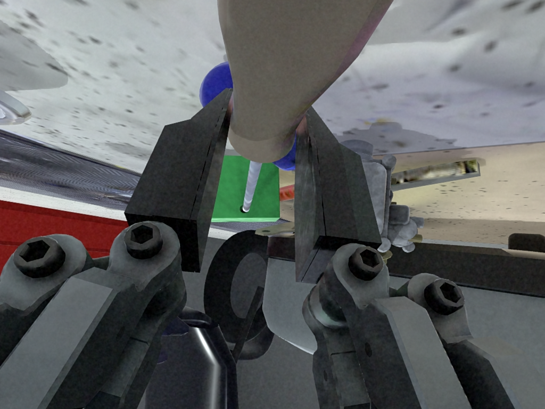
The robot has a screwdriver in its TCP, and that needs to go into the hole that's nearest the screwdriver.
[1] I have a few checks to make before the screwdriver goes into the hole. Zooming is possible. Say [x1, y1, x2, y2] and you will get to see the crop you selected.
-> [200, 160, 300, 260]
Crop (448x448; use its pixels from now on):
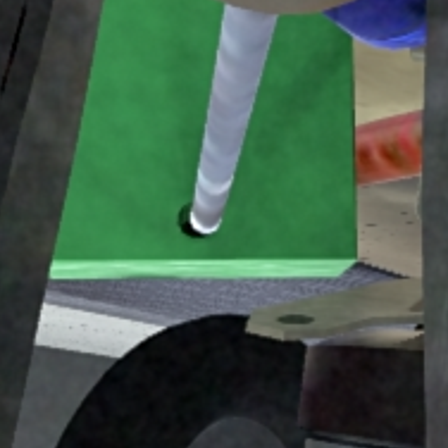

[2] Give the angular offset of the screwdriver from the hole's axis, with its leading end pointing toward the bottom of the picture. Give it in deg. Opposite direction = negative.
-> 3

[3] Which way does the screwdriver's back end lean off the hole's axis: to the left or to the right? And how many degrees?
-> Right, 3°
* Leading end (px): [205, 219]
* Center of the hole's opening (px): [196, 219]
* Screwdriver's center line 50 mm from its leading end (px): [227, 153]
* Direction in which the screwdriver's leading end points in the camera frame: [-0.15, 0.21, 0.97]

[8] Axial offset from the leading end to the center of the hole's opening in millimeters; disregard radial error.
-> Unclear when looking along the axis: probably 0 to 17 mm. A side view would settle it.
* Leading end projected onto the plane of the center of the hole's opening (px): [205, 220]
